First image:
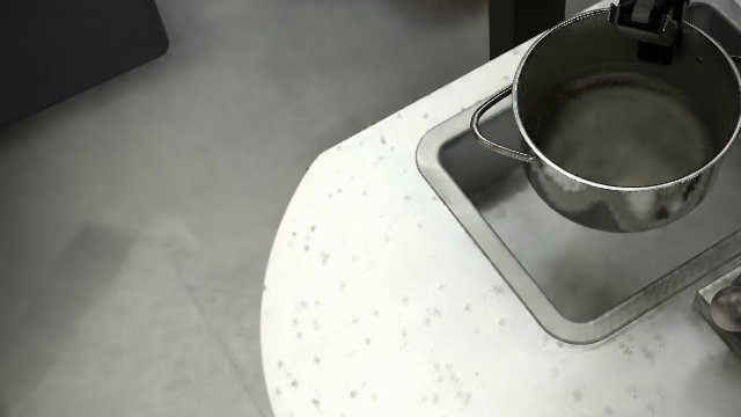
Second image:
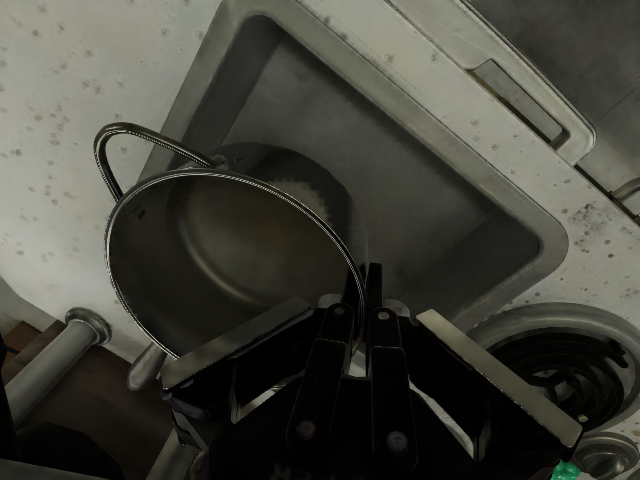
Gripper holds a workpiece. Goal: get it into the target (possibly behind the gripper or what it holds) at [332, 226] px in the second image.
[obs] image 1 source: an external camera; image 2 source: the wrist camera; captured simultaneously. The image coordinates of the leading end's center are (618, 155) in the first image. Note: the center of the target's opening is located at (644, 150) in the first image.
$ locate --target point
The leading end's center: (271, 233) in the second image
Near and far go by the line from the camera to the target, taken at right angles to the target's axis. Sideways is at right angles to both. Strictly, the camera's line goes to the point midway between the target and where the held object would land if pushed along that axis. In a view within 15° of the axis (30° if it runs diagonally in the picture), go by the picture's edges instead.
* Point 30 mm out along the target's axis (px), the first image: (648, 122)
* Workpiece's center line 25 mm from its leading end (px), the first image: (622, 131)
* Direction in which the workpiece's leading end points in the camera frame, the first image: [0.10, 0.52, 0.85]
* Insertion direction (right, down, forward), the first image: [0.10, 0.54, 0.84]
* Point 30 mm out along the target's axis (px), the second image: (324, 249)
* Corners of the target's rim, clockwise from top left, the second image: (250, 1), (551, 249), (384, 368), (146, 207)
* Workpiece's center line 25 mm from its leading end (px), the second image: (257, 256)
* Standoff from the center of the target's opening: 33.4 mm
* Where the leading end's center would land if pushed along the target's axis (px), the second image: (286, 209)
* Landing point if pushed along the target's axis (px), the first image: (614, 185)

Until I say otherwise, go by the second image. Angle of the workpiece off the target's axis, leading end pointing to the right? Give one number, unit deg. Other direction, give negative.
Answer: +1

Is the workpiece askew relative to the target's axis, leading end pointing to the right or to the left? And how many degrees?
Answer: 1° right

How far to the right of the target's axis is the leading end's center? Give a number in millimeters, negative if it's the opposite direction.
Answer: -33.3

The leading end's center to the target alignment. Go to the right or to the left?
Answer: Right
